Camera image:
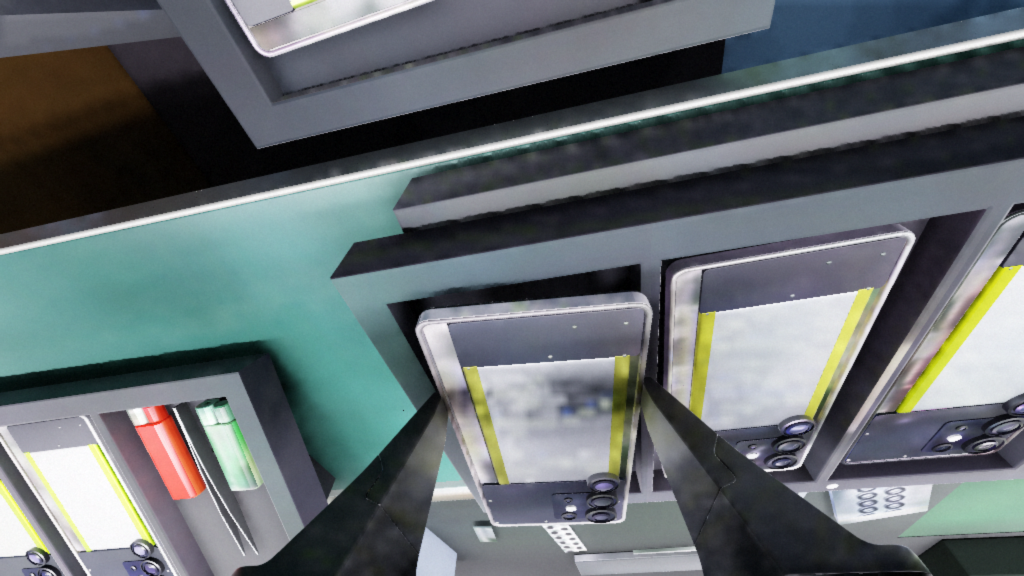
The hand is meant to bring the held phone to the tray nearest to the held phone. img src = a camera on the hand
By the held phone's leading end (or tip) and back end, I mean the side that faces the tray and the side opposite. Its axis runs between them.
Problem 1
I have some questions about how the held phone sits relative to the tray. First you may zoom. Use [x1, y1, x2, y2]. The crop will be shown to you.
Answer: [220, 76, 720, 576]
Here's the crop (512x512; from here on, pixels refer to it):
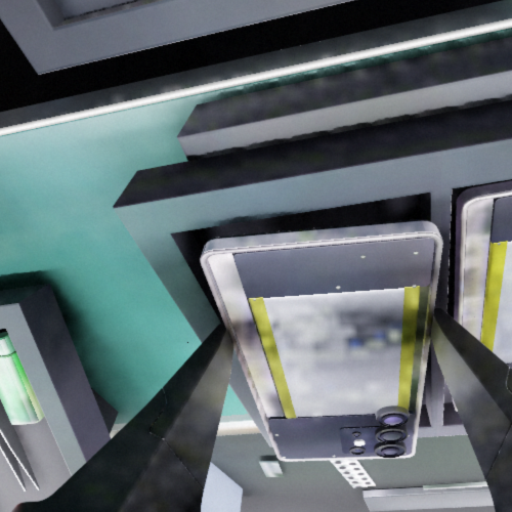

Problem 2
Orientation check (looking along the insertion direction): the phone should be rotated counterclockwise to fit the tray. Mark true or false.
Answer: True

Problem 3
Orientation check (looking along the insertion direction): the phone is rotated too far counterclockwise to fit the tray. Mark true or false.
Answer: False

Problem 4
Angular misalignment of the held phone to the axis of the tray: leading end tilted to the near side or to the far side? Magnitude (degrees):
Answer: Far side, 1°

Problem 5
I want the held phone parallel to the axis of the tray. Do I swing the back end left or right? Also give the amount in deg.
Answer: 0°

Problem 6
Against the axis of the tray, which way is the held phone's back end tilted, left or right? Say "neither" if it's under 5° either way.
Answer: neither

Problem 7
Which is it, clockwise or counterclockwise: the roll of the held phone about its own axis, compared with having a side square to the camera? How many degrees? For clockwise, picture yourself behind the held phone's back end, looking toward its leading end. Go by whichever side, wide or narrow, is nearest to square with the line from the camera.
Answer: Counterclockwise, 2°

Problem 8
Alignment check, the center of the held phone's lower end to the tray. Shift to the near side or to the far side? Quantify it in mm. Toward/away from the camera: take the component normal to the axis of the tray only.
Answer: Far side, 3.8 mm

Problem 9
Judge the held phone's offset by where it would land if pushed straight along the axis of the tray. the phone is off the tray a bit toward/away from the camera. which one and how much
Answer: toward, 3.8 mm

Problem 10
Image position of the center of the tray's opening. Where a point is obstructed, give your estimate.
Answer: (334, 355)

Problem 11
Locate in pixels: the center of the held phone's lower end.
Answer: (334, 370)

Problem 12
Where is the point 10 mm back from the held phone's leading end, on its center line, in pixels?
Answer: (336, 391)

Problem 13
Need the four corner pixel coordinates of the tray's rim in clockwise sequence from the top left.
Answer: (168, 233), (432, 191), (432, 427), (285, 437)

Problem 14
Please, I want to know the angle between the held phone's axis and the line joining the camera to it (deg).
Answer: 59°

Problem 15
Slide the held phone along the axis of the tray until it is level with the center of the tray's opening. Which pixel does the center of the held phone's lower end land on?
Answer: (333, 351)

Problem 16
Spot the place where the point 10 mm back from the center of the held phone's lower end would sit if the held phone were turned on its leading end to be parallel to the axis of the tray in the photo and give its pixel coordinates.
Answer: (335, 391)
